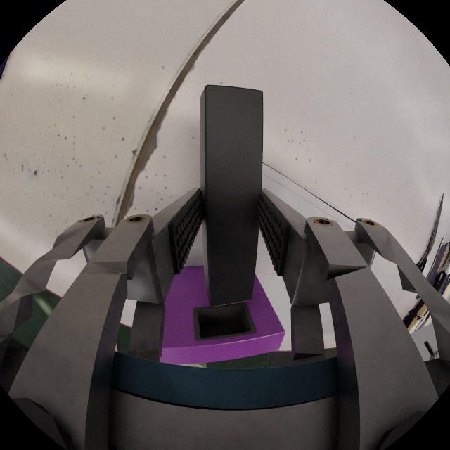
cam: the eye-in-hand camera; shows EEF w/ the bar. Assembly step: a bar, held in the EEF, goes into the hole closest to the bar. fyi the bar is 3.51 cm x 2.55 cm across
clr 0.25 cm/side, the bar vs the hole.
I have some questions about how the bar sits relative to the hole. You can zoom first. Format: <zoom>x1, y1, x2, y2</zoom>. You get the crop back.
<zoom>60, 110, 340, 390</zoom>
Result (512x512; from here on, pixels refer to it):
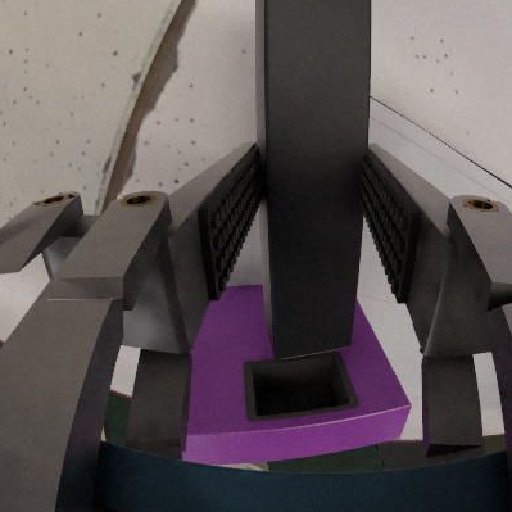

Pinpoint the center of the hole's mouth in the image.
[297, 384]

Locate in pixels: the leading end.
[306, 336]

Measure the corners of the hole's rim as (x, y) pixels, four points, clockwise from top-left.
[250, 364], [333, 355], [350, 403], [255, 416]

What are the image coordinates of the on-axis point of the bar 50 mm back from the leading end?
[308, 240]

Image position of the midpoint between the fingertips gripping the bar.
[310, 170]

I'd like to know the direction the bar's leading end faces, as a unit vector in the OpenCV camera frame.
[0.00, 0.93, 0.36]

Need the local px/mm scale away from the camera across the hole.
1.7

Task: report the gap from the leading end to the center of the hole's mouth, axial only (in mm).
12.6 mm

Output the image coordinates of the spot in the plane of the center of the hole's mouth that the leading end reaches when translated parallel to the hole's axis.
[306, 355]

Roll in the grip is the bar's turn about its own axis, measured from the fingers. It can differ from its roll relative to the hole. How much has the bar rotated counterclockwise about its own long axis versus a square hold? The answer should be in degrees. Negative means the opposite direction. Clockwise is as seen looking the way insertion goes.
+16

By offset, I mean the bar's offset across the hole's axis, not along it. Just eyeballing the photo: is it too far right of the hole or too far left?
It's too far right.

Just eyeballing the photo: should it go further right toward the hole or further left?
It should go further left.

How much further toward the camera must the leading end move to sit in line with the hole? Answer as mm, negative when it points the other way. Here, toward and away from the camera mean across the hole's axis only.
+18.9

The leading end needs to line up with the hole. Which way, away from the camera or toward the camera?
Toward

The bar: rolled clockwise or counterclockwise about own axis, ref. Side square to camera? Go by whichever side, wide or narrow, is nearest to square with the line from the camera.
Counterclockwise

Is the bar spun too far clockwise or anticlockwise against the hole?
anticlockwise

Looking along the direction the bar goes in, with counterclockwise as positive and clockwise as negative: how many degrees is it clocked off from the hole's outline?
5°

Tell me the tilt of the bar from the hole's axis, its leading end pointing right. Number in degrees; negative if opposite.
-1

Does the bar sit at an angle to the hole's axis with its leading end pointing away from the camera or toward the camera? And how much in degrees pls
Toward, 1°

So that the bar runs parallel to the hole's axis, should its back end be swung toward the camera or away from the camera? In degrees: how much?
Toward, 1°

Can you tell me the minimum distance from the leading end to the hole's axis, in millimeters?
19.3 mm

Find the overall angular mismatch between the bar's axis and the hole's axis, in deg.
1°
